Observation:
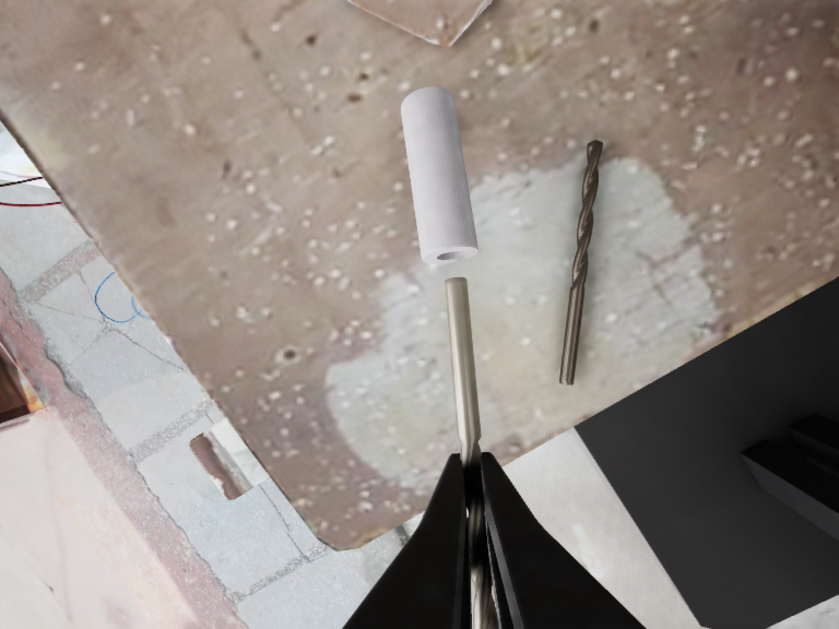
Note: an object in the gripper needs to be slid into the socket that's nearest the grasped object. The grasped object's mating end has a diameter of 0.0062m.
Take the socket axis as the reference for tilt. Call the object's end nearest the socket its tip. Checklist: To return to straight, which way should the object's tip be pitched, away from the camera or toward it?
The tip should be pitched 2° toward the camera.
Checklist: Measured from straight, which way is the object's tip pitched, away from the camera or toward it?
The tip is pitched 2° away from the camera.
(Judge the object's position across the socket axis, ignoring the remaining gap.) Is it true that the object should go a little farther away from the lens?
No
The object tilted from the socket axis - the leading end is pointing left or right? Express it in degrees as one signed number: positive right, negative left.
3
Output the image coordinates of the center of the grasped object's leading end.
[455, 280]
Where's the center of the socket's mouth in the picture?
[450, 255]
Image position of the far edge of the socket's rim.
[450, 259]
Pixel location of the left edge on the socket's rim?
[436, 258]
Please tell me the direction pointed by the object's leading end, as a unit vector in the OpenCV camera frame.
[-0.07, -0.98, 0.17]
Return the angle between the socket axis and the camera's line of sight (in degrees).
75
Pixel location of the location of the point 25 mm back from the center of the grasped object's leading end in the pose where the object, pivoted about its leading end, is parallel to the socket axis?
[469, 371]
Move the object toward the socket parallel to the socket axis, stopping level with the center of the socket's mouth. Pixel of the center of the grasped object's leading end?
[452, 259]
